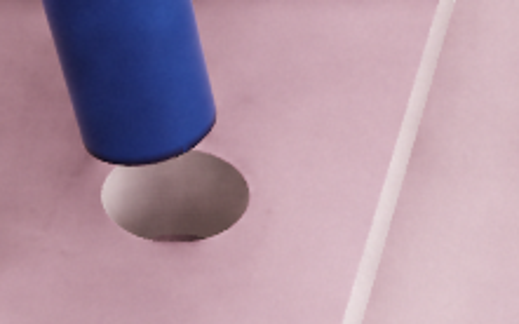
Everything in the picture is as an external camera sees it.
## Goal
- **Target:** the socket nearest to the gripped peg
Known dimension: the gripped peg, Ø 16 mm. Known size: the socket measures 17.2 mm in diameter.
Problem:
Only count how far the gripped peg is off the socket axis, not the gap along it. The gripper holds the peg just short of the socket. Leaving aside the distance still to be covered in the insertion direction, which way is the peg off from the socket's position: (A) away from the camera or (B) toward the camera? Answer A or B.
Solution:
A
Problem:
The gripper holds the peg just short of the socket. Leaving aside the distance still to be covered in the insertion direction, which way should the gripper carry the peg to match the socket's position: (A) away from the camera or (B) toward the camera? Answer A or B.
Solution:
B
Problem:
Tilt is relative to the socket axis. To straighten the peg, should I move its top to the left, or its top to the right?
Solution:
Top to the right
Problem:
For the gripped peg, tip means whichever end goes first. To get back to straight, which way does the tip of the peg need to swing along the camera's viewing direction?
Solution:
Away from the camera
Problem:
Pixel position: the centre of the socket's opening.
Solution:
[175, 193]
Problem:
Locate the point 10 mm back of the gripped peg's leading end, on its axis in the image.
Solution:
[130, 53]
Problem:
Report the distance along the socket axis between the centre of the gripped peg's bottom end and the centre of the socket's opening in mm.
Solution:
7.7 mm
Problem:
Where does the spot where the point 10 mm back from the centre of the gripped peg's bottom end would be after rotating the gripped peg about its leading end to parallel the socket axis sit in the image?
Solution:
[148, 55]
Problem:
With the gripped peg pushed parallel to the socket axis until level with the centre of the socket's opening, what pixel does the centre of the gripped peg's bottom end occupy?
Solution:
[151, 180]
